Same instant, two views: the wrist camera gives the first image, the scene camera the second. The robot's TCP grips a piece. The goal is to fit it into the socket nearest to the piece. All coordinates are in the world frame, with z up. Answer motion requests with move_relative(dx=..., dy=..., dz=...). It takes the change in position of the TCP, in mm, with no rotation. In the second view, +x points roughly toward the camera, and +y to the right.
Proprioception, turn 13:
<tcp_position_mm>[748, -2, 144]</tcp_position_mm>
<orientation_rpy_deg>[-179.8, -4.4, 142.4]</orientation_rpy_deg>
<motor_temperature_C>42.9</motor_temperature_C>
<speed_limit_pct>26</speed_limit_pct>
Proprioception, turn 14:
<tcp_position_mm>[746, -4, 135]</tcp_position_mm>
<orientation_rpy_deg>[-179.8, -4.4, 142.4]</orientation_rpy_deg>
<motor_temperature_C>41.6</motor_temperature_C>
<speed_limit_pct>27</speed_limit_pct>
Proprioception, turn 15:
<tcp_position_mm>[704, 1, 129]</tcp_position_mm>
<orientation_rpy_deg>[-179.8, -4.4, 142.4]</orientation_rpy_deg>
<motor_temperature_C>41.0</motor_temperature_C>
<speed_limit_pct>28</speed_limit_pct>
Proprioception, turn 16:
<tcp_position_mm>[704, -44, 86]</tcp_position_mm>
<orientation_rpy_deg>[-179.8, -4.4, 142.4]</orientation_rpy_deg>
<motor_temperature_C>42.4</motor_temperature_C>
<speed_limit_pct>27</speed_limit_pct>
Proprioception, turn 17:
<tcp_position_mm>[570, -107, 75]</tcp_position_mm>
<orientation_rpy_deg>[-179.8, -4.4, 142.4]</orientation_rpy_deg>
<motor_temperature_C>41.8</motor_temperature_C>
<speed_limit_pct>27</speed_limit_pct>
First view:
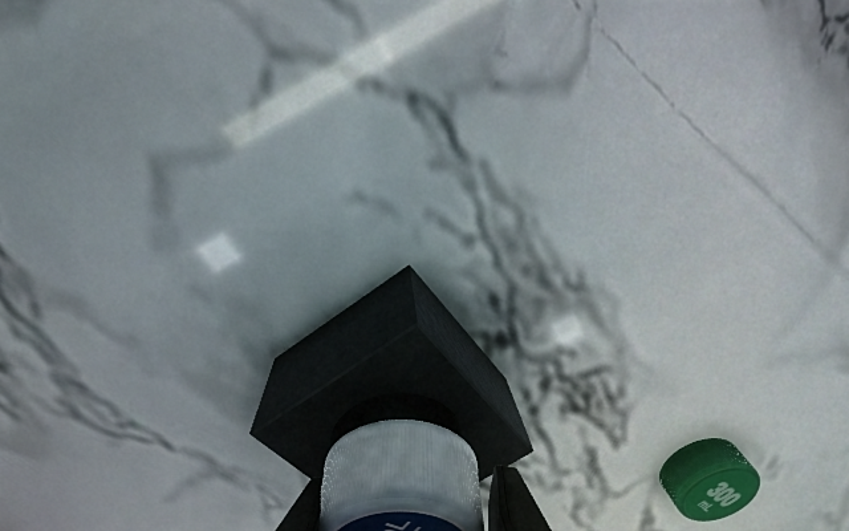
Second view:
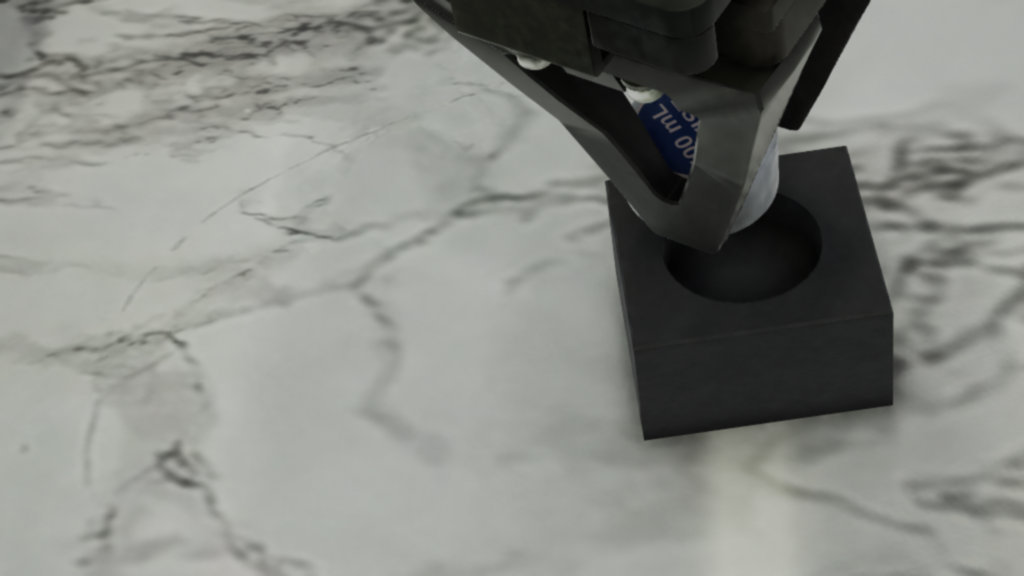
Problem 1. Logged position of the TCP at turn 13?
[748, -2, 144]

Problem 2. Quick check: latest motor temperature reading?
41.8 C

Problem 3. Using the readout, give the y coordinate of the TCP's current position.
-107
